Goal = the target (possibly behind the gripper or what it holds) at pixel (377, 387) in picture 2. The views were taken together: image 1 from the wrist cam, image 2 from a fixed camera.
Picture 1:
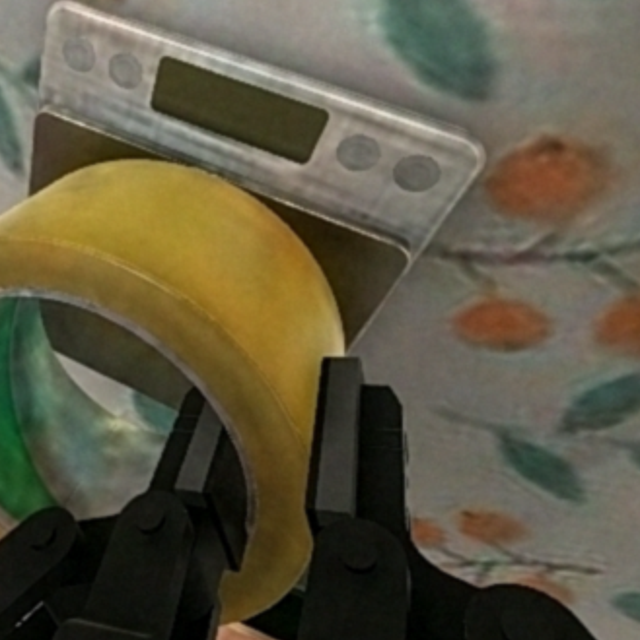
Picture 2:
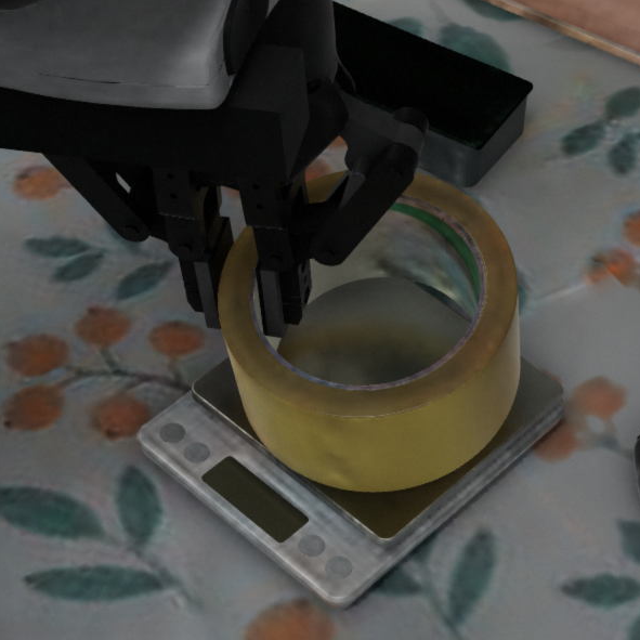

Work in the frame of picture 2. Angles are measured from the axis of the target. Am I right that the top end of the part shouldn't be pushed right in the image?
No

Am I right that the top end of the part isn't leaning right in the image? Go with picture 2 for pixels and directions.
Yes

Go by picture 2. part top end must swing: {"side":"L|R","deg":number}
{"side":"R","deg":5.7}

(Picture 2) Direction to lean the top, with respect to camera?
Away from the camera.

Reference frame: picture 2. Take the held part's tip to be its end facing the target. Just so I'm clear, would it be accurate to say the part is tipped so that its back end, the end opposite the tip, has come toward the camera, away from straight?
Yes
